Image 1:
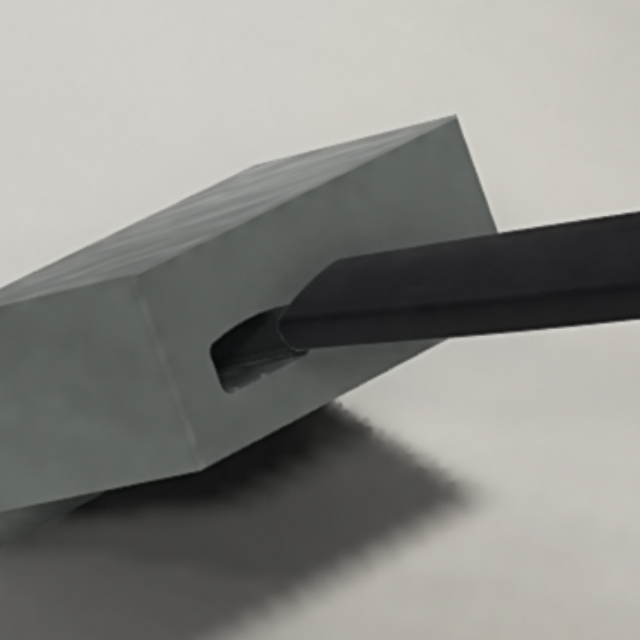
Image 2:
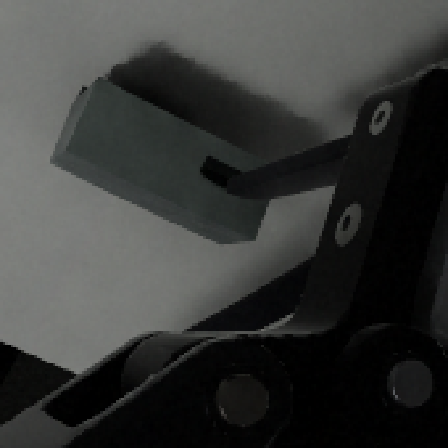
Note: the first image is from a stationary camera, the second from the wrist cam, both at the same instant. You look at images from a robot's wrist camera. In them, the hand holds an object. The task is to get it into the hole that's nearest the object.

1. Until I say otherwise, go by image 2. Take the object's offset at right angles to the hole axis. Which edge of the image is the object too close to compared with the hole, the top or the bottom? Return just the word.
bottom
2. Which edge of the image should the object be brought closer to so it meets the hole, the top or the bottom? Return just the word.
top
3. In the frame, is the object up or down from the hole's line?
It's down from the line in the frame.
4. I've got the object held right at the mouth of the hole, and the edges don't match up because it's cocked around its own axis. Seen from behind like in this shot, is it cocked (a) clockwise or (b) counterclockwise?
b
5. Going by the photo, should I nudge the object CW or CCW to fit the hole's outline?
Nudge it 16° CW.
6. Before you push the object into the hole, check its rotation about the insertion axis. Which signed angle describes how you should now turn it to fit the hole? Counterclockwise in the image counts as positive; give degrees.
-16°
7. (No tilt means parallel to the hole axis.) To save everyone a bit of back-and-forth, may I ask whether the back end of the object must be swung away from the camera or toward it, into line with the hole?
Toward
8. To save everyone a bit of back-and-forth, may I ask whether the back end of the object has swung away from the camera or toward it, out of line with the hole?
Away
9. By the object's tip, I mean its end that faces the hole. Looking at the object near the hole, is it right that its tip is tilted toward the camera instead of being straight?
Yes
